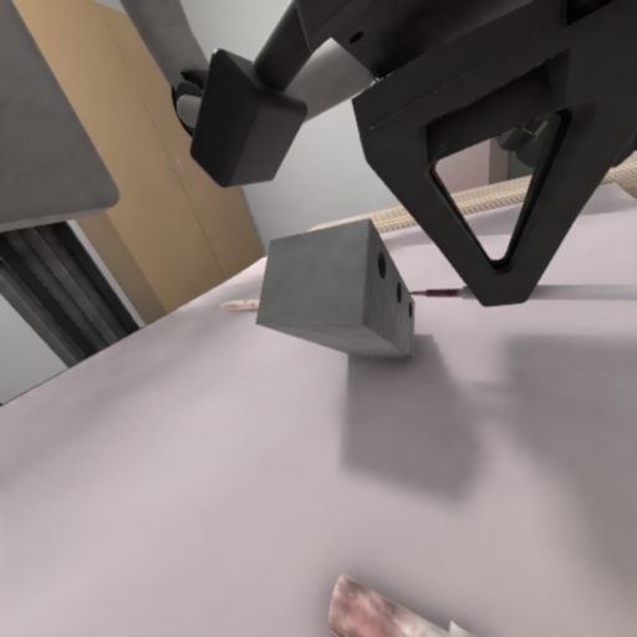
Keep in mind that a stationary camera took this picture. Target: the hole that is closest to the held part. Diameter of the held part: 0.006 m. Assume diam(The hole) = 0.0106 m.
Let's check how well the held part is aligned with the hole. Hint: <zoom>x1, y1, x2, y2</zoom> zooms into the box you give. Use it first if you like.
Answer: <zoom>370, 210, 500, 340</zoom>
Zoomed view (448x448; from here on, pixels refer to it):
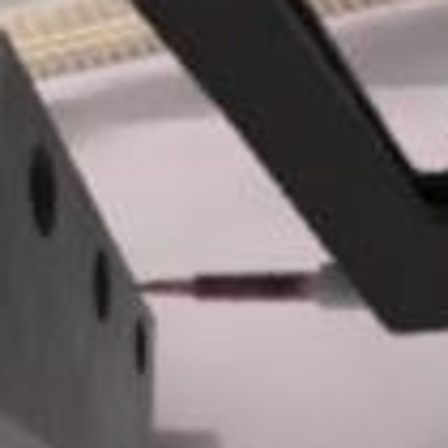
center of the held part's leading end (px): (133, 287)
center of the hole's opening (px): (102, 286)
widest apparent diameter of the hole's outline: 75 px
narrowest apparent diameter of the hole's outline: 16 px
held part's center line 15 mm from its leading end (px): (252, 286)
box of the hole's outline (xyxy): [94, 248, 110, 323]
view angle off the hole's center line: 78°
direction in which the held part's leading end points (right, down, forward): [-0.87, -0.05, 0.49]
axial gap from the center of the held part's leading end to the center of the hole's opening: 3.8 mm
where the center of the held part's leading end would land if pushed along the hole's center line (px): (105, 288)
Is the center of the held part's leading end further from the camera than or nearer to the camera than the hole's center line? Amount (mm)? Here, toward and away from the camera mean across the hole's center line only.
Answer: Can't tell exactly from this view: probably between 1.0 mm nearer and 11.0 mm further. A closer look or another angle would help.
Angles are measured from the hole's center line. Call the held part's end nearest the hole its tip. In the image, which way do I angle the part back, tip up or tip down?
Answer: Tip down
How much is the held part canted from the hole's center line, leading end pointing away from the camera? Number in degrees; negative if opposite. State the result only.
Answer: -1
